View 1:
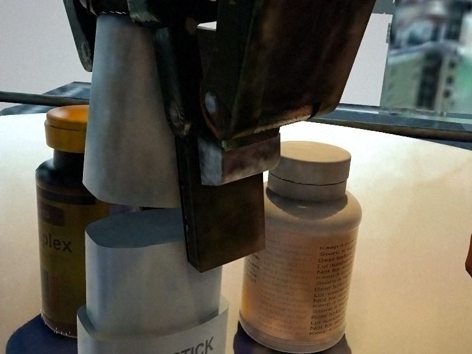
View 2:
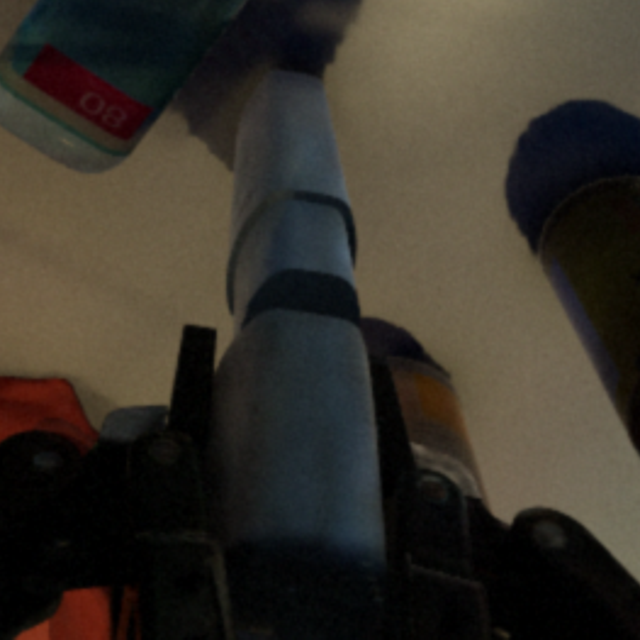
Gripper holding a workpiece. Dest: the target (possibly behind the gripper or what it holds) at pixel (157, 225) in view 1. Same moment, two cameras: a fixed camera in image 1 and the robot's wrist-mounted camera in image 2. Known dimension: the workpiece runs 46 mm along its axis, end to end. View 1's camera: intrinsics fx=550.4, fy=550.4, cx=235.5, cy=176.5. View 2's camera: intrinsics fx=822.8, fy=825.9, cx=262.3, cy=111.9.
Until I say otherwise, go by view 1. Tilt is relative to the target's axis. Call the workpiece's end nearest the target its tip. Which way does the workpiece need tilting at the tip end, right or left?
Right
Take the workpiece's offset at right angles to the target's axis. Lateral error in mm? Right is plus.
2.4 mm
